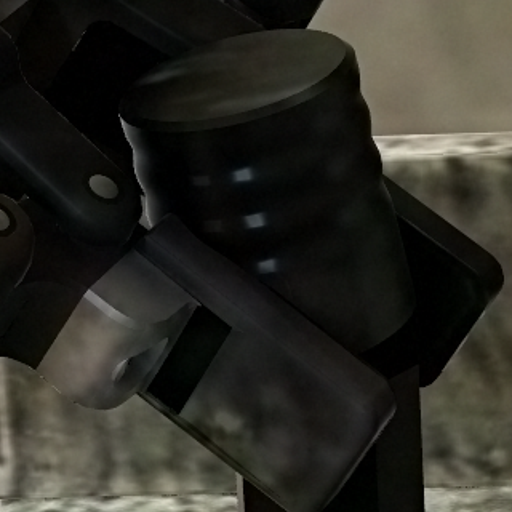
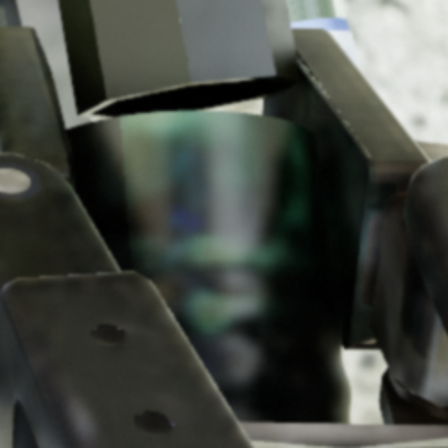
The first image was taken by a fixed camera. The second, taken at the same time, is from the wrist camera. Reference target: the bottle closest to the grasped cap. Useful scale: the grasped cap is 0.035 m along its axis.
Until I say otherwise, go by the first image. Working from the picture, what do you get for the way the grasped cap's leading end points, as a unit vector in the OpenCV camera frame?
[0.22, 0.90, 0.39]

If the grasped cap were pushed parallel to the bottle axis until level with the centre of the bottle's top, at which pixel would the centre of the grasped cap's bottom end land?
(302, 365)

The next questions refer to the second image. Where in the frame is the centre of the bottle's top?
(187, 99)

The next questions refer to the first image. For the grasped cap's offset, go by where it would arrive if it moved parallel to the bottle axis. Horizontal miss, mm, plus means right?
-2.7 mm

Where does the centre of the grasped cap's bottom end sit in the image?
(300, 324)

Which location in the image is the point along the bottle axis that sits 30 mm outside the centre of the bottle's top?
(311, 140)

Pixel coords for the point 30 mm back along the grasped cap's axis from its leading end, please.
(245, 113)

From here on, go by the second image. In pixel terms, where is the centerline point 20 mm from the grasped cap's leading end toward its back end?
(189, 333)

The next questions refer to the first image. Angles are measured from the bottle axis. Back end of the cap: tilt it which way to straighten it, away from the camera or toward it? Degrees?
Away from the camera, 3°

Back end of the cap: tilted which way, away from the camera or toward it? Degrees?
Toward the camera, 3°

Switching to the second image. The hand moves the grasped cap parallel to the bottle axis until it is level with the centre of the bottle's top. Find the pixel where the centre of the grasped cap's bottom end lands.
(164, 100)

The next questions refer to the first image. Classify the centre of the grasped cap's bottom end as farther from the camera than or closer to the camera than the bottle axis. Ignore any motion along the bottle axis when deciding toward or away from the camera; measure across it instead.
Closer

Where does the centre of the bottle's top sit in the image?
(322, 359)

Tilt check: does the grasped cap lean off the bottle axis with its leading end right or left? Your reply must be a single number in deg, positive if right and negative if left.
+11

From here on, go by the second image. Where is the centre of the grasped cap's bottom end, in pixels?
(173, 150)

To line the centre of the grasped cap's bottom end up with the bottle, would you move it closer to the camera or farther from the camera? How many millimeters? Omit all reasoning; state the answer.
Farther, 2.1 mm

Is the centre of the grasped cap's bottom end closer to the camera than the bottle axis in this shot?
Yes
